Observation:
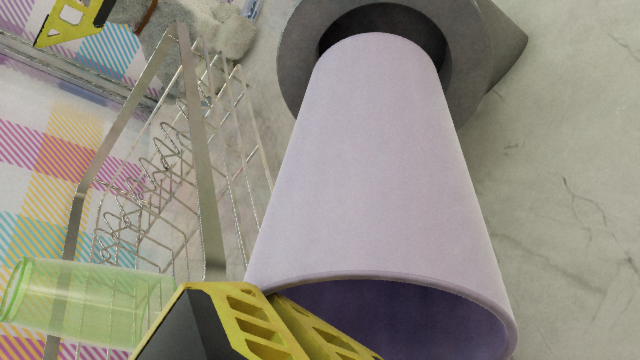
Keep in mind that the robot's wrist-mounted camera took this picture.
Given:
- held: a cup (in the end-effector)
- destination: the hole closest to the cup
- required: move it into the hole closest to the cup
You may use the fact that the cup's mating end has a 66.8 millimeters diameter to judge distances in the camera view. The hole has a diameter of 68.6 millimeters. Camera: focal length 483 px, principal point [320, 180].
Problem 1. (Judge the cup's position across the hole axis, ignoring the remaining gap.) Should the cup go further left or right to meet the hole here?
right
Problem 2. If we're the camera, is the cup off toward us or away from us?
away from us
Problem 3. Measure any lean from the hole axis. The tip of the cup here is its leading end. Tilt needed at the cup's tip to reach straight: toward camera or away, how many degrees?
Away, 13°
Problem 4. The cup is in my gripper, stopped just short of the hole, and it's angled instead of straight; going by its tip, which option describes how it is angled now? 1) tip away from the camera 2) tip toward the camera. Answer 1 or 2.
2
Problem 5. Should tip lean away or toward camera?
away
